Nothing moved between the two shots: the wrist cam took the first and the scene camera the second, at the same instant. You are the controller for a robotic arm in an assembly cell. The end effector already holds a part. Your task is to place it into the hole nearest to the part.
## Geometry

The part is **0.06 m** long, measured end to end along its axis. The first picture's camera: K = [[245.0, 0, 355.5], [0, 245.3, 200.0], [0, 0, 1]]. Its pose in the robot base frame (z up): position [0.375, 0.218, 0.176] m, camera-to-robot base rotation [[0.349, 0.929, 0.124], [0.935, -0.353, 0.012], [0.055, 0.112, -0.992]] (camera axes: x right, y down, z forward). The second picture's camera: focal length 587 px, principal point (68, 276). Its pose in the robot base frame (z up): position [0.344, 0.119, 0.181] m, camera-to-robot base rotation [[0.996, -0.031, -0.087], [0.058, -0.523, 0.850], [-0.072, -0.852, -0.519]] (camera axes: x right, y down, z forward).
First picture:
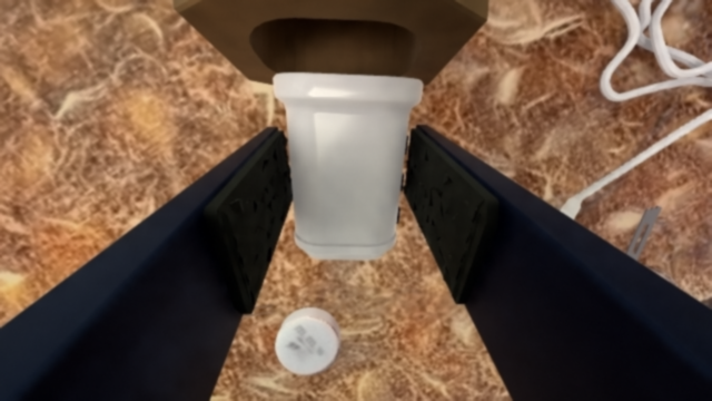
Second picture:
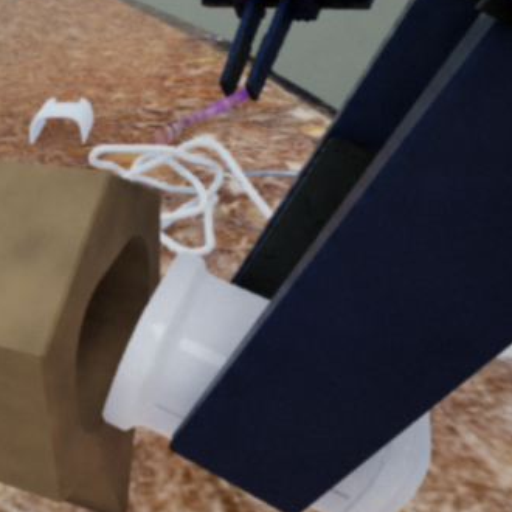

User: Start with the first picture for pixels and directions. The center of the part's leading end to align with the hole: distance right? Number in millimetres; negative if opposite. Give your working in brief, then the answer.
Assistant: Leading end at (349, 79), hole at (337, 59)
Gap along the axis ≈ 5.0 mm
Pushed straight in, it lands at (349, 62)
Its miss has a component of 11.6 px right
Scale that way ≈ 3.31 px/mm
Offset = 11.6 / 3.31 = 3.5 mm
Answer: -3.5
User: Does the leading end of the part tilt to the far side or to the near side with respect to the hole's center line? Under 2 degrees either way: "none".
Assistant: near side
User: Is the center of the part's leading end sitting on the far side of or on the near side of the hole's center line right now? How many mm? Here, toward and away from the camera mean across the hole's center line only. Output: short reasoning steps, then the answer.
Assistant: The first picture: leading end at (349, 79), hole at (337, 59)
The second picture: leading end at (143, 332), hole at (117, 330)
Let g be the gap along the axis, d the offset away from the first picture's camera, and s the offset to the right in the first picture
s ≈ 3.5 mm
In the first picture it looks 5.2 mm out along the axis: 0.92 g + 0.4 d - 0.01 s = 5.2
In the second picture it looks -1.0 mm across the axis (down is positive): 0.78 d - 0.63 s = -1.0
Solving: g = 5.0 mm, d = 1.5 mm
Answer: far side, 1.5 mm
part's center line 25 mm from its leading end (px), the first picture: (347, 159)
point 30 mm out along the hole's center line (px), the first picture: (337, 160)
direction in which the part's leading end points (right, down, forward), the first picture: [0.04, -0.92, -0.39]
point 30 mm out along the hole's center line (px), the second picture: (251, 358)
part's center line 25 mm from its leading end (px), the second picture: (245, 378)
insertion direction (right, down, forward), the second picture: [-0.91, -0.16, 0.39]
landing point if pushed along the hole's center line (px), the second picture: (123, 327)
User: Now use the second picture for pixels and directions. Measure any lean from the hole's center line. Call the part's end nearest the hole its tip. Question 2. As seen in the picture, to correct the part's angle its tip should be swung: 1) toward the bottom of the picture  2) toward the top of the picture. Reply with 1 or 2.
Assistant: 1
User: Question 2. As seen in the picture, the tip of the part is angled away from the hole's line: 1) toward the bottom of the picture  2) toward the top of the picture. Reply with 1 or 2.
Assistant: 2
